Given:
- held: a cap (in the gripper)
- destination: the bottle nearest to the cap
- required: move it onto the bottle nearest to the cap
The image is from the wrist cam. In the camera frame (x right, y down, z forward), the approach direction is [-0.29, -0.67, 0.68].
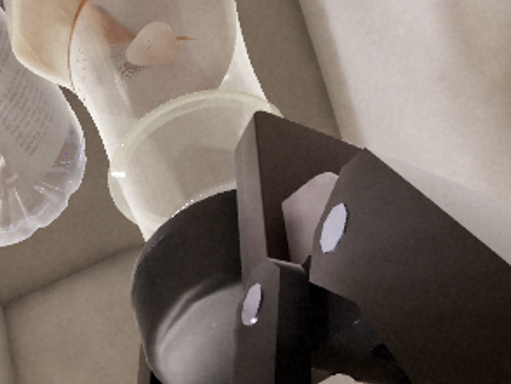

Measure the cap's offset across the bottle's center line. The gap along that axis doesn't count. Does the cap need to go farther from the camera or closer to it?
Farther from the camera, by 8.2 mm.
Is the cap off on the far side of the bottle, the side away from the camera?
No
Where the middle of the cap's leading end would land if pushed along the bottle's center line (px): (221,212)
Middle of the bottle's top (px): (231,236)
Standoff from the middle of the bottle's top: 14.1 mm
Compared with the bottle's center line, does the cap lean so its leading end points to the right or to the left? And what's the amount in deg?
Right, 4°
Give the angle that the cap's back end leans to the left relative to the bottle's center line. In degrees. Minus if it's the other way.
4
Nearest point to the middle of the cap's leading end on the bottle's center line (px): (255,294)
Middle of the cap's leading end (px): (245,270)
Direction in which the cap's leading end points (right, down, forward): [-0.20, -0.62, 0.76]
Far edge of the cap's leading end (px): (270,334)
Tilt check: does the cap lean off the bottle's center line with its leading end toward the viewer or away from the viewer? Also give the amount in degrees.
Away, 6°
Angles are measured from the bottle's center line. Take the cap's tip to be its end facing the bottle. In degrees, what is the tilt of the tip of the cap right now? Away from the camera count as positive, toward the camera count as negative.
+6°
